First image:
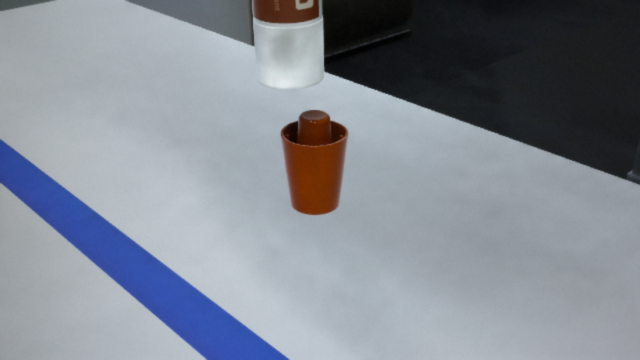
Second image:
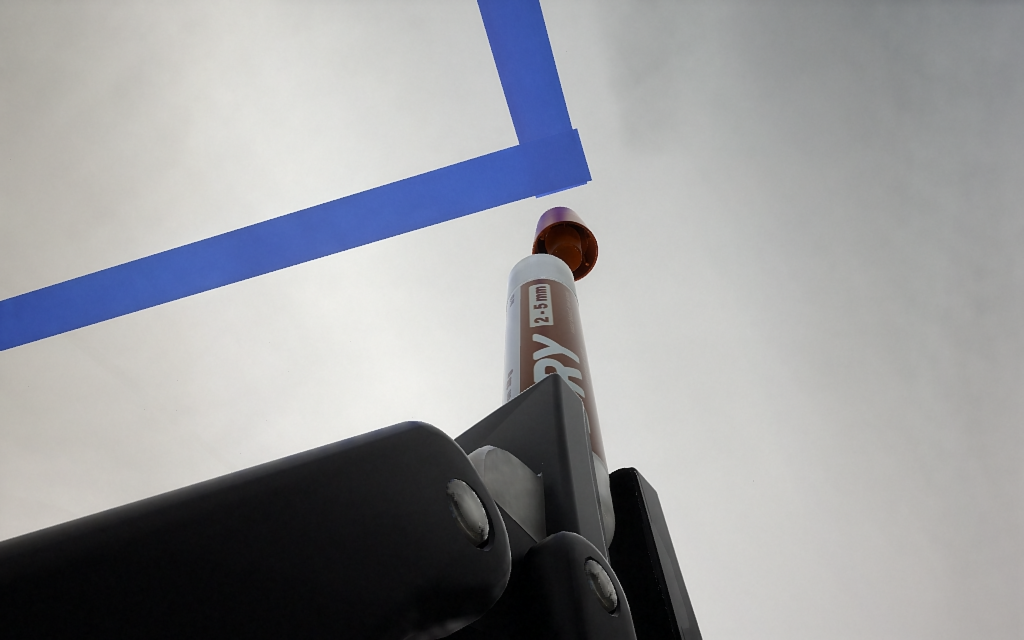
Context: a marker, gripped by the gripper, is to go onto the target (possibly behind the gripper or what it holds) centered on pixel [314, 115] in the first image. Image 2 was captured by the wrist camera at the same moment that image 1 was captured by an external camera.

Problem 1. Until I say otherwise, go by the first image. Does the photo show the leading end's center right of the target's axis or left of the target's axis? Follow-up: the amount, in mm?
left, 6.2 mm

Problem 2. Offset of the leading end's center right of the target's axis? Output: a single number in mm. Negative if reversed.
-6.2

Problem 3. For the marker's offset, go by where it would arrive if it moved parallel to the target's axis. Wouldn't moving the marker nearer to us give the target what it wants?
No
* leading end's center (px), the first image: (290, 77)
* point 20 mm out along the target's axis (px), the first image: (313, 45)
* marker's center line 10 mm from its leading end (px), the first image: (289, 40)
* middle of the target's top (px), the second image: (566, 259)
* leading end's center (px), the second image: (540, 284)
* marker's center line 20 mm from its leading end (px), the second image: (542, 317)
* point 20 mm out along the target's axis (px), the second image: (573, 286)
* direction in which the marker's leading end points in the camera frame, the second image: [0.01, -0.44, 0.90]
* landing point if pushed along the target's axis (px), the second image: (538, 266)
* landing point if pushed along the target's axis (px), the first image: (291, 123)

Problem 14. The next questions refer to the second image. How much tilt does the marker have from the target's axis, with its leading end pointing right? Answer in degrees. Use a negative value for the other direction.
+1

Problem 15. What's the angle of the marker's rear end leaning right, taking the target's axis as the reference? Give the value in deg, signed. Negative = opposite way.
-1
